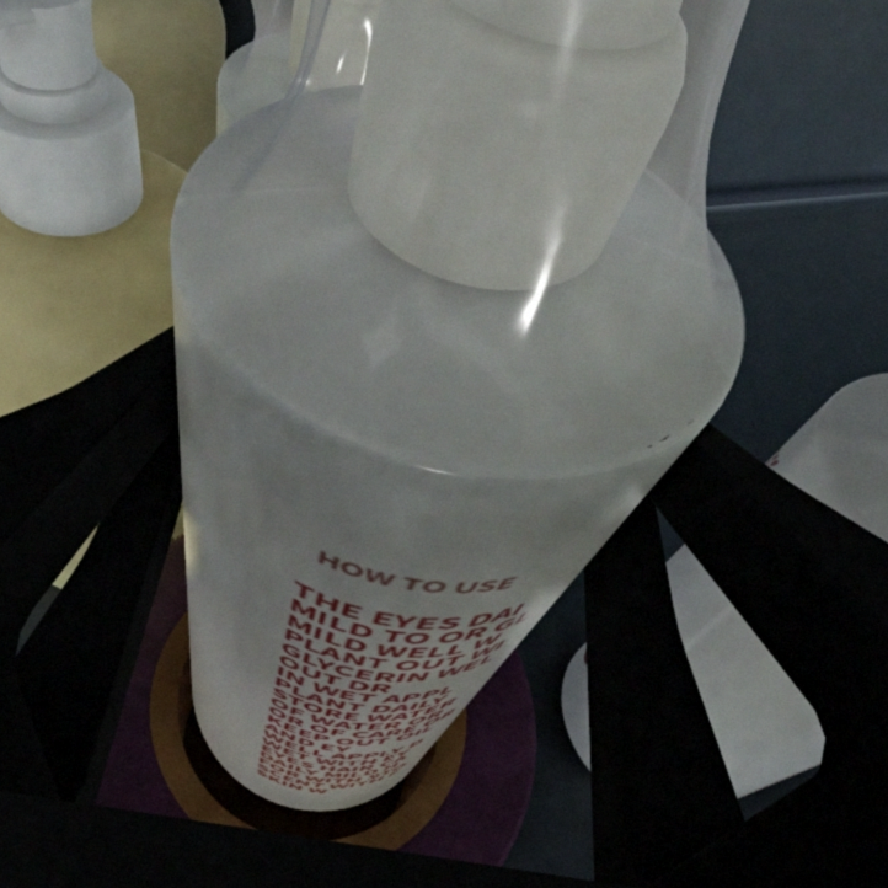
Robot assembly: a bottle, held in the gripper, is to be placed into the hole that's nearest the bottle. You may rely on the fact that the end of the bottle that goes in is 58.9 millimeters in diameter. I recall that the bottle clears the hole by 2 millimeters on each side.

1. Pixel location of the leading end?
(316, 681)
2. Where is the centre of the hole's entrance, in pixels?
(311, 697)
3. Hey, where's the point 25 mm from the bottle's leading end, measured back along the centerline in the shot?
(330, 641)
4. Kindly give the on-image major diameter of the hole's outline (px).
266
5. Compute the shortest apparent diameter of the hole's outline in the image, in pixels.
258
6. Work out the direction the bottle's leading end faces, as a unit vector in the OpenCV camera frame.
[-0.13, 0.56, 0.82]
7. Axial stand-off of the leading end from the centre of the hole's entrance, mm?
1 mm
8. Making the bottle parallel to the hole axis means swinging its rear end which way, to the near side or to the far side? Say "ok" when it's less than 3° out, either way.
ok
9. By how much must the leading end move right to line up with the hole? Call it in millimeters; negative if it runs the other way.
0
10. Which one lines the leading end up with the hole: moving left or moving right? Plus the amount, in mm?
0 mm
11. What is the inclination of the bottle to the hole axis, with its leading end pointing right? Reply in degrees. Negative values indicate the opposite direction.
0
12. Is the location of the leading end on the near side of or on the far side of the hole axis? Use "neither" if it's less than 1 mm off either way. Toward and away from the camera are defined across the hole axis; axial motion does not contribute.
far side
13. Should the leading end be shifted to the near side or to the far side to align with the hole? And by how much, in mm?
4 mm to the near side
